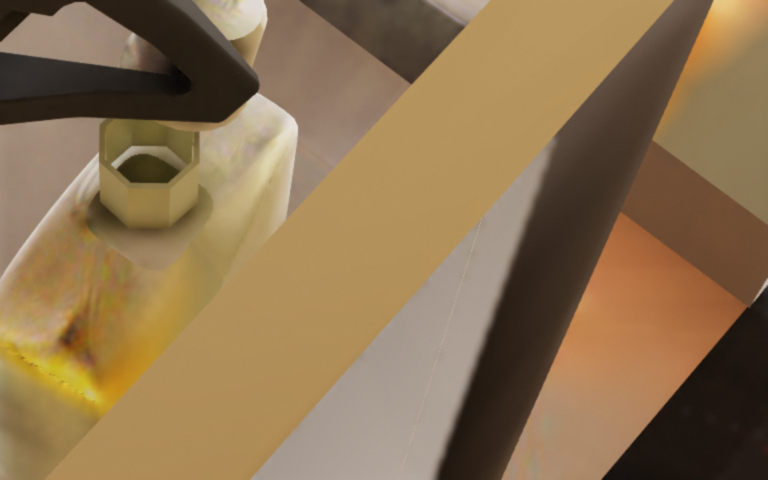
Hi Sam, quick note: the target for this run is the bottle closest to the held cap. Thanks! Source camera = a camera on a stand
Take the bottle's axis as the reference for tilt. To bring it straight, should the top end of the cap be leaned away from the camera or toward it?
Lean it 13 degrees toward the camera.

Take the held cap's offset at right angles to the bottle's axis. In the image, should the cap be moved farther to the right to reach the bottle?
No

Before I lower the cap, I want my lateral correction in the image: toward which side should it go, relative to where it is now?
The left.

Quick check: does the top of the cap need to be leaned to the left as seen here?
Yes.

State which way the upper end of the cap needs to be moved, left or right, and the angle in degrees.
Left, 11 degrees

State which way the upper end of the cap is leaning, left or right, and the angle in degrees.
Right, 11 degrees

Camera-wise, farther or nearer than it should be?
Farther

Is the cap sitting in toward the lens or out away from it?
out
